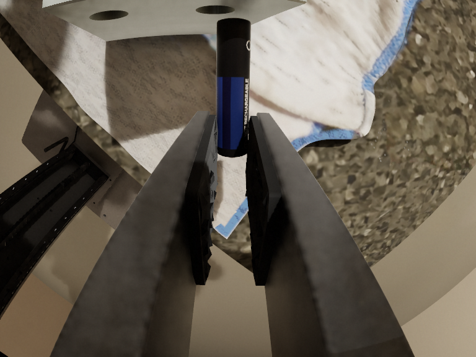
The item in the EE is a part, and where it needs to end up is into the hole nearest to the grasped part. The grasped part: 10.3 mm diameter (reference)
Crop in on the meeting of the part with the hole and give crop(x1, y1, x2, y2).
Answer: crop(160, 0, 350, 190)
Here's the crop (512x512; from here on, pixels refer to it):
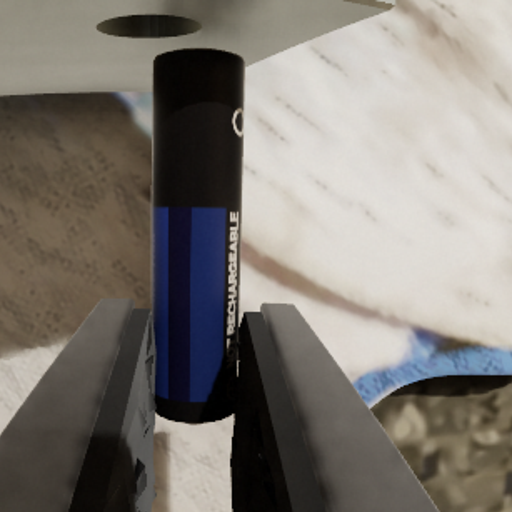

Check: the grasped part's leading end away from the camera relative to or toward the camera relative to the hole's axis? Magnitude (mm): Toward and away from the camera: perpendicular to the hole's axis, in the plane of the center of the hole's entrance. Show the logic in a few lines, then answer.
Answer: Leading end at (199, 54), hole at (149, 27)
Gap along the axis ≈ 2.7 mm
Pushed straight in, it lands at (199, 32)
Its miss has a component of 5.3 px away from the camera
Scale that way ≈ 2.01 px/mm
Offset = 5.3 / 2.01 = 2.6 mm
Answer: 2.6 mm away

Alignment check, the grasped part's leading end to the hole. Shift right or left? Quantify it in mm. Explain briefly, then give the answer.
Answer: Leading end at (199, 54), hole at (149, 27)
Gap along the axis ≈ 2.7 mm
Pushed straight in, it lands at (199, 32)
Its miss has a component of 50.7 px right
Scale that way ≈ 9.13 px/mm
Offset = 50.7 / 9.13 = 5.6 mm
Answer: 5.6 mm left

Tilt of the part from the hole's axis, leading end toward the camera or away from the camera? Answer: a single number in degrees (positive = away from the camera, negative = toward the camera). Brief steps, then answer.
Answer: If it were straight, the part would be seen about 78° from end-on
It's seen about 78° from end-on
Its rear end leans 78 - 78 = 0°
Answer: 0
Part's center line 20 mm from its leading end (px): (196, 223)
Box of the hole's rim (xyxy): [96, 14, 201, 38]
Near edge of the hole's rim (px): (147, 14)
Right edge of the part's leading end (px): (245, 56)
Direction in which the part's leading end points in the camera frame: [0.02, -0.91, -0.42]
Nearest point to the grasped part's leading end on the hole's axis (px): (148, 49)
